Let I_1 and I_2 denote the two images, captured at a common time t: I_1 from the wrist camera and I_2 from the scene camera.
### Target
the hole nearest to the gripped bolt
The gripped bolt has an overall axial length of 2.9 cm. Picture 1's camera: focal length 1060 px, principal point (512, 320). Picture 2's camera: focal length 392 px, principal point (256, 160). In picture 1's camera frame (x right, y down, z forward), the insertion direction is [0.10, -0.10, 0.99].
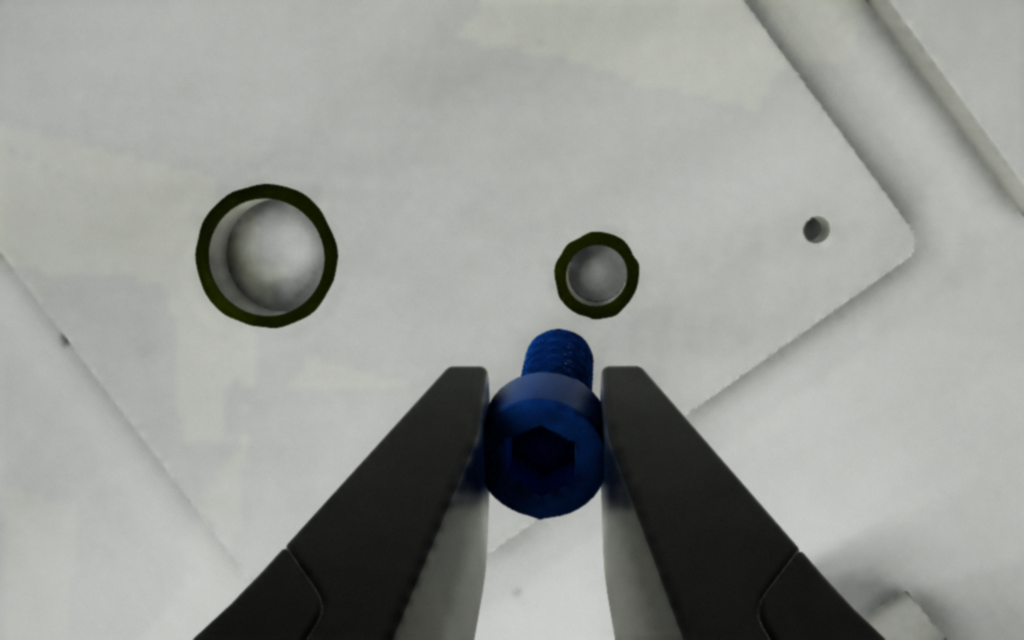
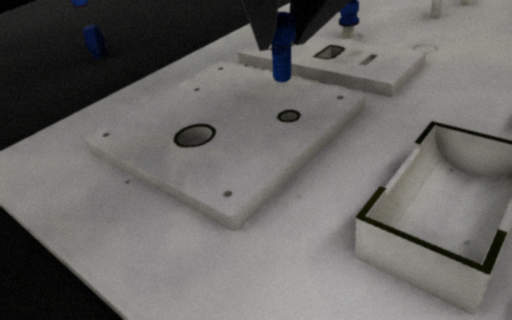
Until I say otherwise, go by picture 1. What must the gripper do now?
Tilt the gripped bolt's rear end 12° toward the top of the picture, pivoting on its leading end. Shift the gripped bolt 4.0 mm to the right and 8.5 mm toward the top of the picture. Then push it straight in.
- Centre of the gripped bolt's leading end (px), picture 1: (559, 359)
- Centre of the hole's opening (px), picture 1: (596, 275)
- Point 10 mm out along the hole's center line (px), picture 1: (595, 280)
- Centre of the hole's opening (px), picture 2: (288, 115)
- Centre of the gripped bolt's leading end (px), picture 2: (282, 76)
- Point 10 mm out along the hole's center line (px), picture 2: (287, 98)
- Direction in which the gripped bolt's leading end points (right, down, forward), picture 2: [0.08, 0.65, 0.75]
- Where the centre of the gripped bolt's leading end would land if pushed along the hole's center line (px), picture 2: (286, 125)
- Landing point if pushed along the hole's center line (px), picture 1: (568, 333)
